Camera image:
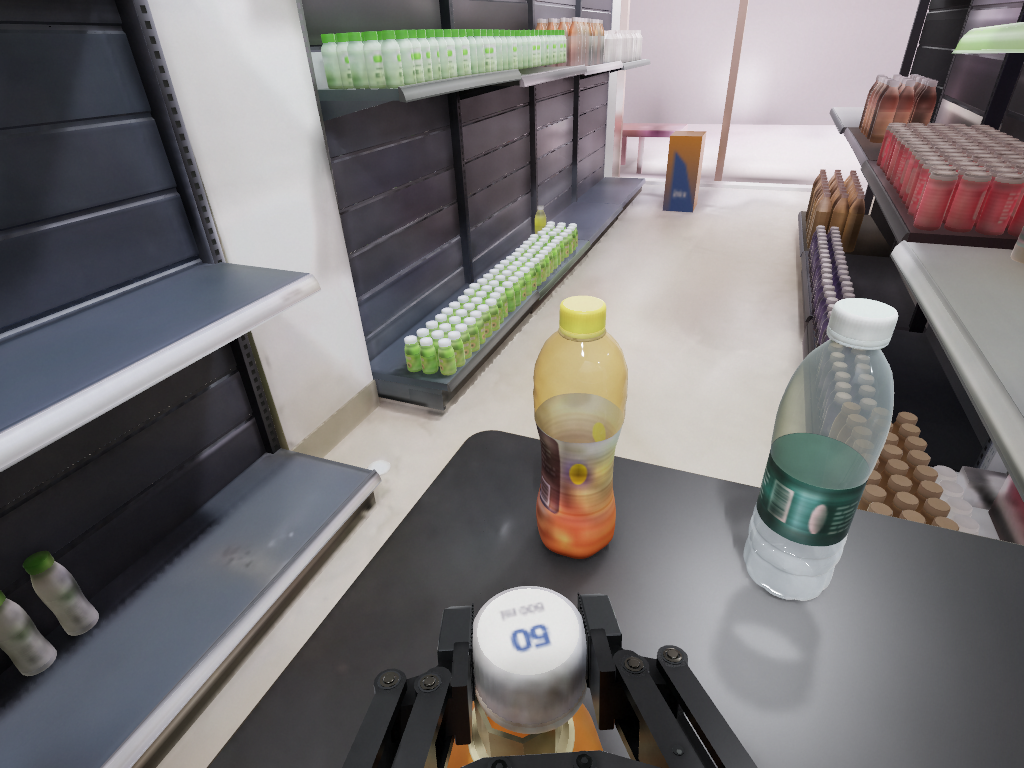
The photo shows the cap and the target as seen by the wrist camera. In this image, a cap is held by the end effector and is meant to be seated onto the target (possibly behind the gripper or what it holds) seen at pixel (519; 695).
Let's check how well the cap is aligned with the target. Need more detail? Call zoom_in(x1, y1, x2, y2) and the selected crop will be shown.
zoom_in(420, 548, 640, 768)
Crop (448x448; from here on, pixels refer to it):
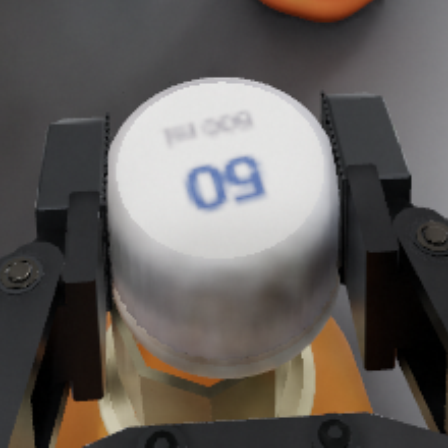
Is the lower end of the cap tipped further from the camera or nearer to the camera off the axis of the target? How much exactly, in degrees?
4.0 degrees nearer
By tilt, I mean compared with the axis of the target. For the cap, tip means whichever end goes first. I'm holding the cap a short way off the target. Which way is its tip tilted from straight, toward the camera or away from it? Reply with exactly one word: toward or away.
toward
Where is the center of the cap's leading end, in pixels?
(225, 264)
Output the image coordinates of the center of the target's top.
(201, 300)
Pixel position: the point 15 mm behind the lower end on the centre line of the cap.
(221, 192)
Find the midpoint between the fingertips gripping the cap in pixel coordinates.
(216, 142)
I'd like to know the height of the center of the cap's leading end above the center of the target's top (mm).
8
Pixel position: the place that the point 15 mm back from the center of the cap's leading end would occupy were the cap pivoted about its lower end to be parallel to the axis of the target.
(223, 199)
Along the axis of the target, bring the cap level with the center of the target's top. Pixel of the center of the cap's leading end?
(226, 297)
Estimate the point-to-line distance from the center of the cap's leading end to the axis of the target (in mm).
4
